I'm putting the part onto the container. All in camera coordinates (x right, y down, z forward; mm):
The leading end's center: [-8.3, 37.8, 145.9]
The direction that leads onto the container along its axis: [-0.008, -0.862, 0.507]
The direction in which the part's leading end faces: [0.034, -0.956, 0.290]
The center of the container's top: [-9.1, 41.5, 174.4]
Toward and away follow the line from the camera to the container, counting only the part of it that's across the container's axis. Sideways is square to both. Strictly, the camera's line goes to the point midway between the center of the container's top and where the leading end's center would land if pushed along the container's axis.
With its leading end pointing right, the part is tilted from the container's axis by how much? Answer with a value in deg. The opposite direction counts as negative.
2
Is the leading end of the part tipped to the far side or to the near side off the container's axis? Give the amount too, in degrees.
near side, 14°
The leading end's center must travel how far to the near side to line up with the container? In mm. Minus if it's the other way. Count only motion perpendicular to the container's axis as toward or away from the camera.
-26.5
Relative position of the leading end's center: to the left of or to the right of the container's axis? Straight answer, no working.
left
